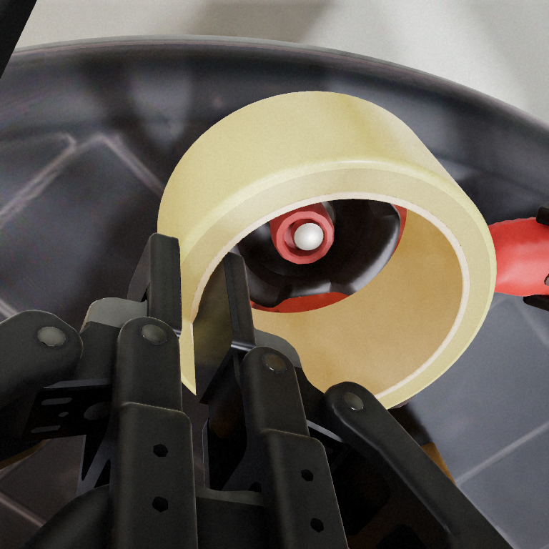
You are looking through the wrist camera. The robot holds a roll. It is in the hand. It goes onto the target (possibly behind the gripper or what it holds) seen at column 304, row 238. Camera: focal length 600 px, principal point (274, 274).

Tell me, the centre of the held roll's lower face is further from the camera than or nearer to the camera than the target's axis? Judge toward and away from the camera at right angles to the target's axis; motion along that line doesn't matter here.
nearer

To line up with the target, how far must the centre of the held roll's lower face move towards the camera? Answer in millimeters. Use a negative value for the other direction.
-10

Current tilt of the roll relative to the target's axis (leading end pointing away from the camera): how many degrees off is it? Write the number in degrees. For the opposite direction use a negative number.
-10.1

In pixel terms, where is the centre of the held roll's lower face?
(300, 228)

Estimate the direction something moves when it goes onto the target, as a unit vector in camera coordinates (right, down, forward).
[-0.10, -0.45, 0.89]

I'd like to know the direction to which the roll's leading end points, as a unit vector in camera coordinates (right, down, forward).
[-0.15, -0.59, 0.80]

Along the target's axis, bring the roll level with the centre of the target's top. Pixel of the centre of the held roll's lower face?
(295, 214)
